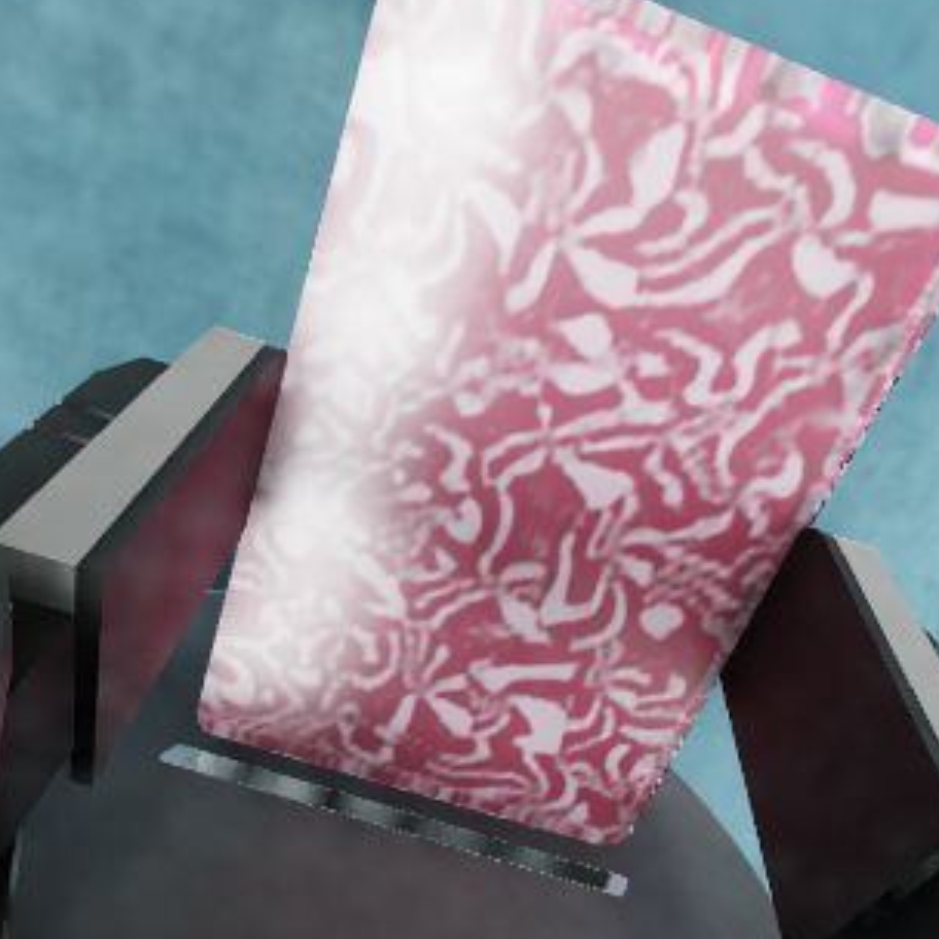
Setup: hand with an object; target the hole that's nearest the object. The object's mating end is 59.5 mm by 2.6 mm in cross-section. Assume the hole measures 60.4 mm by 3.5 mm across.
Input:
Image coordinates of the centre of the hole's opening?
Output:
[405, 822]
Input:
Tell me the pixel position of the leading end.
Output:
[416, 792]
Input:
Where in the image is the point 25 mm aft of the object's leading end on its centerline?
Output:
[481, 641]
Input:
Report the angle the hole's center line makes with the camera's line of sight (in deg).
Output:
49
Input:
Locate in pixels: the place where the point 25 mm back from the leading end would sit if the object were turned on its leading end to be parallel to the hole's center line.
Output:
[483, 633]
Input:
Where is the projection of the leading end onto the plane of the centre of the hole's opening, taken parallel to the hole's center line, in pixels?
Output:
[404, 821]
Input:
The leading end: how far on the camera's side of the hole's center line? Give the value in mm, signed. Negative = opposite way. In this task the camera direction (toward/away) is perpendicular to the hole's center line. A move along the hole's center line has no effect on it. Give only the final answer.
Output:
0.1
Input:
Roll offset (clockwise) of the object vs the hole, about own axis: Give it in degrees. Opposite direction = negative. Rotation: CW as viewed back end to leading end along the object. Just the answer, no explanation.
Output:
0
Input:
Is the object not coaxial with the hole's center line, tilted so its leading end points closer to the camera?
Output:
No
